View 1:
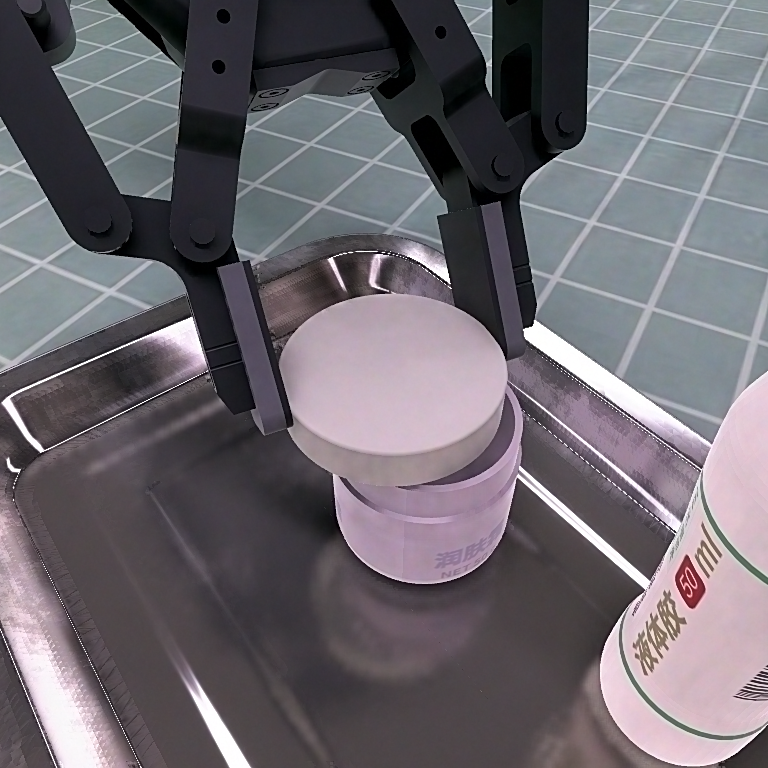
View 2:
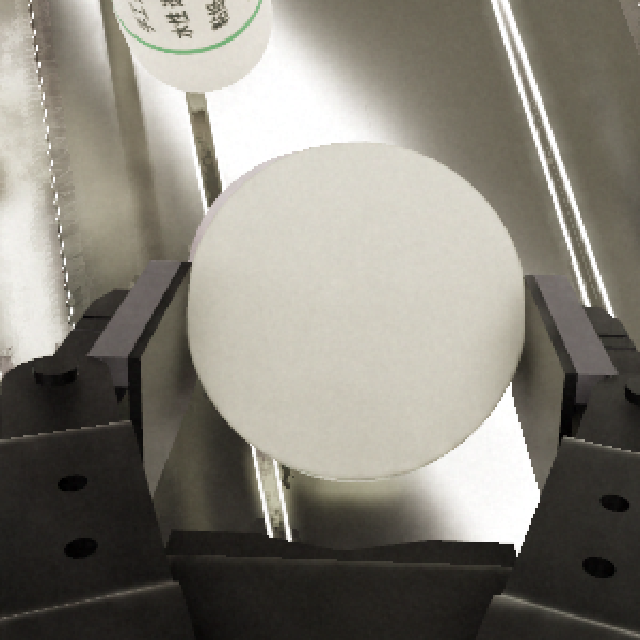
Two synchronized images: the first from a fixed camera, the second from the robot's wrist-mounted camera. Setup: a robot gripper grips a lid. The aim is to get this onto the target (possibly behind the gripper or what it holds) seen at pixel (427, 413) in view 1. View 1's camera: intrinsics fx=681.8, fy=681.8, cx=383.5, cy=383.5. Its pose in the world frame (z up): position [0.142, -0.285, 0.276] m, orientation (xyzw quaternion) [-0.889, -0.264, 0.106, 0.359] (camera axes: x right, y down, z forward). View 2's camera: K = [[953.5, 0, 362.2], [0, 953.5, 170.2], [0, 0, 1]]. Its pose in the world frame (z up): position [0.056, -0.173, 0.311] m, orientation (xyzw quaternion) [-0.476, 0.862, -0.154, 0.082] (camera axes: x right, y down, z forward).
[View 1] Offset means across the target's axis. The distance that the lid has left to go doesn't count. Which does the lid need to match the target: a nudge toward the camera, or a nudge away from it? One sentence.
It needs a nudge toward the camera.
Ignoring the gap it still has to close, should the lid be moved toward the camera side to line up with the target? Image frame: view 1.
Yes
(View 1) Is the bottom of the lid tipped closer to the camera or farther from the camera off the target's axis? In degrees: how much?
1° closer
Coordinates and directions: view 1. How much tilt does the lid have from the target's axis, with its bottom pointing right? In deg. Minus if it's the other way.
0
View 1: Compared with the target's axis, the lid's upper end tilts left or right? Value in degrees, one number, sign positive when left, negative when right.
0
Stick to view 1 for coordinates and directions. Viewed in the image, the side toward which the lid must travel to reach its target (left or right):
Right
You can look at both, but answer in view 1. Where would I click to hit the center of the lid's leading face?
[392, 397]
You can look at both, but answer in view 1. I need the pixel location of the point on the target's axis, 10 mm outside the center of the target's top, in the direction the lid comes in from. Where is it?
[429, 384]
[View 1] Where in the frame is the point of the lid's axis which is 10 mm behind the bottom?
[392, 368]
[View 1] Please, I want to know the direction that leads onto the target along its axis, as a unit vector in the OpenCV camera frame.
[0.00, 0.69, 0.72]
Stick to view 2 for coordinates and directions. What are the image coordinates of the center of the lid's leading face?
[356, 314]
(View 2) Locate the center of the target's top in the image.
[321, 273]
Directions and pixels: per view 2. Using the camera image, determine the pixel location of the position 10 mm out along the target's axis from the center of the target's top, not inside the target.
[319, 257]
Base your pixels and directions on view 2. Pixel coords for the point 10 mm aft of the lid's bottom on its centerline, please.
[356, 301]
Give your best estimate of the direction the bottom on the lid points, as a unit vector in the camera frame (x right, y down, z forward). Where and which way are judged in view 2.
[0.00, 0.33, 0.94]
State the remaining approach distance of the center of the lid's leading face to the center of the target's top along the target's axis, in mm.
1.2 mm
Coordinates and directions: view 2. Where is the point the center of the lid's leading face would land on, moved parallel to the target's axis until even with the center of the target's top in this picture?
[356, 315]
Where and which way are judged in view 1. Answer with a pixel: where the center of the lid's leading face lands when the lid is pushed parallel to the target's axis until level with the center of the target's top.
[392, 401]
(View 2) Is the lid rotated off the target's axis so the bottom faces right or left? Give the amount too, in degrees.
0°
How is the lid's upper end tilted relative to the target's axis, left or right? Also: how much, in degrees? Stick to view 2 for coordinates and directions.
0°
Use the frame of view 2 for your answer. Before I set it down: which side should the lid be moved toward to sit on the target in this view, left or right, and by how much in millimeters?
Left, 6.0 millimeters
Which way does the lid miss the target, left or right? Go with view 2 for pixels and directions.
right
